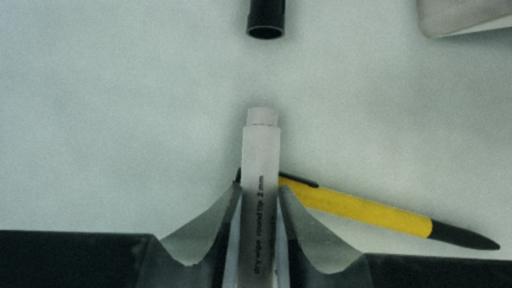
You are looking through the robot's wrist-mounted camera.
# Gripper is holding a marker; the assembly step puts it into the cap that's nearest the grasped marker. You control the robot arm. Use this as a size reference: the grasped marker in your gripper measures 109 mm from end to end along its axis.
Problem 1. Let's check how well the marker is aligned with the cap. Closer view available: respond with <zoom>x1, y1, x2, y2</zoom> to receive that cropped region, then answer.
<zoom>110, 0, 360, 250</zoom>
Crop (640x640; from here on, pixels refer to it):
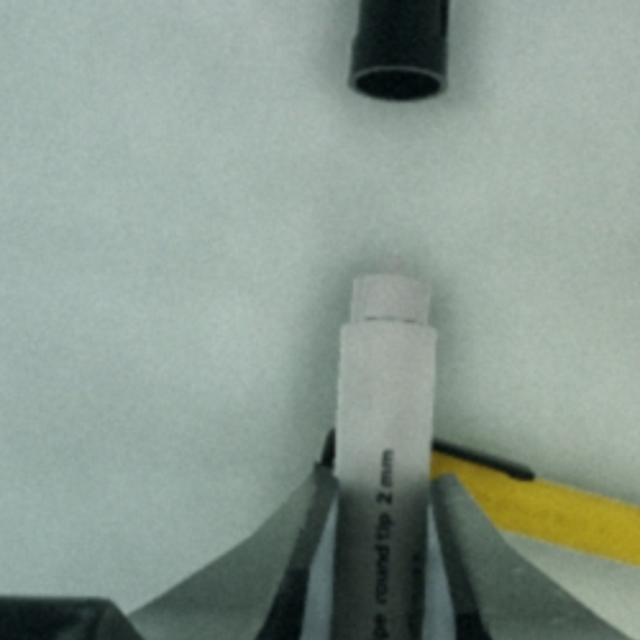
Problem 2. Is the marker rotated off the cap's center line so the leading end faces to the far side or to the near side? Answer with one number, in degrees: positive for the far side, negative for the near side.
6
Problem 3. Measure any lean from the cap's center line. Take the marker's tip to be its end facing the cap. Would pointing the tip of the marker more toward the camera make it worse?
No
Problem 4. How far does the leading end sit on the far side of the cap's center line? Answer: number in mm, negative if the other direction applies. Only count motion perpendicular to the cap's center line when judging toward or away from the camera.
5
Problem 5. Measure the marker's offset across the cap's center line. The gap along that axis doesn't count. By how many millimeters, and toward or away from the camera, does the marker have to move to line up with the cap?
5 mm toward the camera.
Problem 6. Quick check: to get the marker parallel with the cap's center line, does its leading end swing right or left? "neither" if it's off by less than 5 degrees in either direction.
neither
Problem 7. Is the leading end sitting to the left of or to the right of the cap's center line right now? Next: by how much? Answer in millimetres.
0 mm
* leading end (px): (394, 252)
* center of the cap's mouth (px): (398, 85)
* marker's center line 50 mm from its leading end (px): (380, 555)
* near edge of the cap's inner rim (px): (398, 69)
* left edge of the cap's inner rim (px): (354, 83)
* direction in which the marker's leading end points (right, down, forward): [0.05, -0.99, 0.13]
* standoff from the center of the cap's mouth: 27 mm
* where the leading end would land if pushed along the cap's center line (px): (400, 94)
